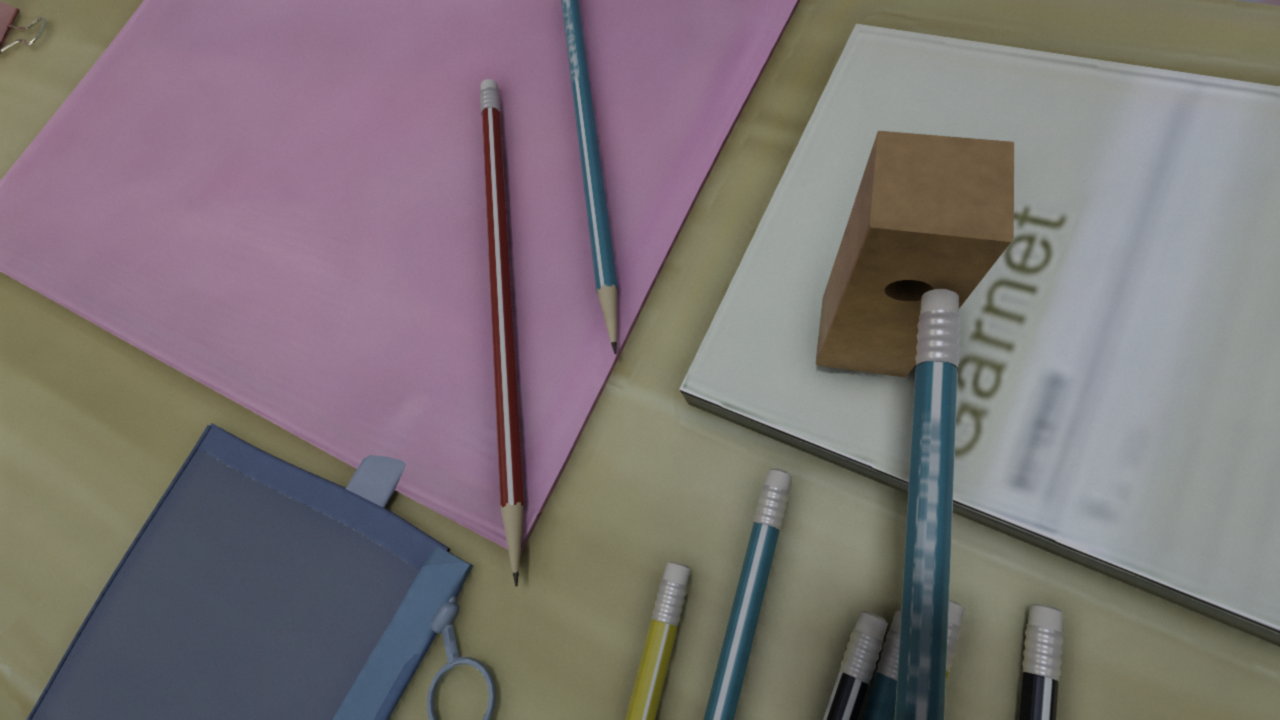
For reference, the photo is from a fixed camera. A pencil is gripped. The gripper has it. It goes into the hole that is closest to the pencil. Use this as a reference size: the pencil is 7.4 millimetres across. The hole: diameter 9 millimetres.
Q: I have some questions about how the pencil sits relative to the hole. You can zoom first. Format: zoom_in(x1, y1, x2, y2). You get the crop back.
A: zoom_in(850, 250, 1040, 440)
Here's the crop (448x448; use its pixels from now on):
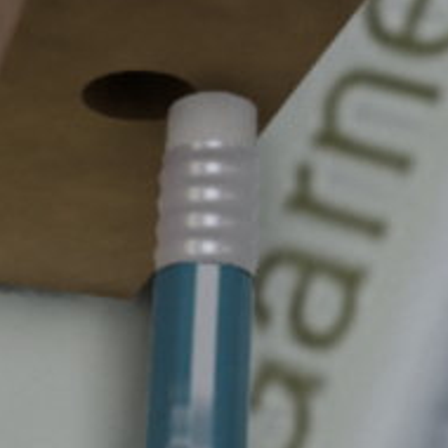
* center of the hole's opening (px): (139, 96)
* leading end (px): (212, 104)
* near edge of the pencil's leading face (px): (214, 85)
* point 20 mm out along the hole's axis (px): (124, 323)
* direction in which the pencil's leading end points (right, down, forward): [0.19, -0.93, 0.33]
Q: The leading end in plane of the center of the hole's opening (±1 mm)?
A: yes
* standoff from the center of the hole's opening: 0.5 mm
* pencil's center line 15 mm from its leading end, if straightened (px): (204, 275)
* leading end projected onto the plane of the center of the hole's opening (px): (213, 99)
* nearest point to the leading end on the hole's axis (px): (138, 101)
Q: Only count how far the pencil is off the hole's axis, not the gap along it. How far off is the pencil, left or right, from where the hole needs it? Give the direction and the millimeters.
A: 5.6 mm right
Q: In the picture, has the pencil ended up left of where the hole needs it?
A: No
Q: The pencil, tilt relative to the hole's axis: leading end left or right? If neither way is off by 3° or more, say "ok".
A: ok
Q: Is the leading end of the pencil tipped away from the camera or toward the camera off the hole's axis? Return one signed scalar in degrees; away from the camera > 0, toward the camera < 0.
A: 0
